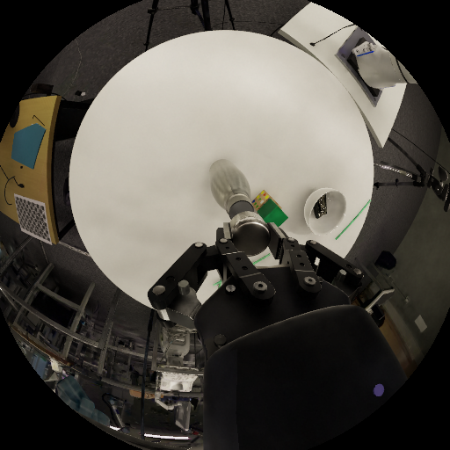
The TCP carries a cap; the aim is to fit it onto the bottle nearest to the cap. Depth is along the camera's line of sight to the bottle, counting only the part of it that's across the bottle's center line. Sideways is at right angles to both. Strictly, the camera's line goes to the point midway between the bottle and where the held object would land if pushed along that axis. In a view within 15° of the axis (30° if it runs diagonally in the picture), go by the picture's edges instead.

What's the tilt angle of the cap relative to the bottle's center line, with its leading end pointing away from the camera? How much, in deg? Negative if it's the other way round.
9

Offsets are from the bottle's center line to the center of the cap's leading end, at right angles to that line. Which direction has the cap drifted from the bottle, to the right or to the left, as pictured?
It has drifted to the left.

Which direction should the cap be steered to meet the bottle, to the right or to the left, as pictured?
It should be steered to the right.

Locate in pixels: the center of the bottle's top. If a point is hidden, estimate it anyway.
(241, 212)

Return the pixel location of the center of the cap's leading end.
(246, 228)

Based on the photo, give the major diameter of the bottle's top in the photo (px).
26 px

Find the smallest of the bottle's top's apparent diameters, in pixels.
22 px

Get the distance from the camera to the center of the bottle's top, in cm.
20.5 cm

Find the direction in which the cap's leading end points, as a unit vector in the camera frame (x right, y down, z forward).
[-0.06, -0.37, 0.93]

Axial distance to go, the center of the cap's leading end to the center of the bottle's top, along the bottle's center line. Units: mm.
Can't tell exactly at this size: roughly 33 to 55 mm. A closer look would help.

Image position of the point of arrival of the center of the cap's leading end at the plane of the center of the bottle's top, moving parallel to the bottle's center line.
(239, 213)
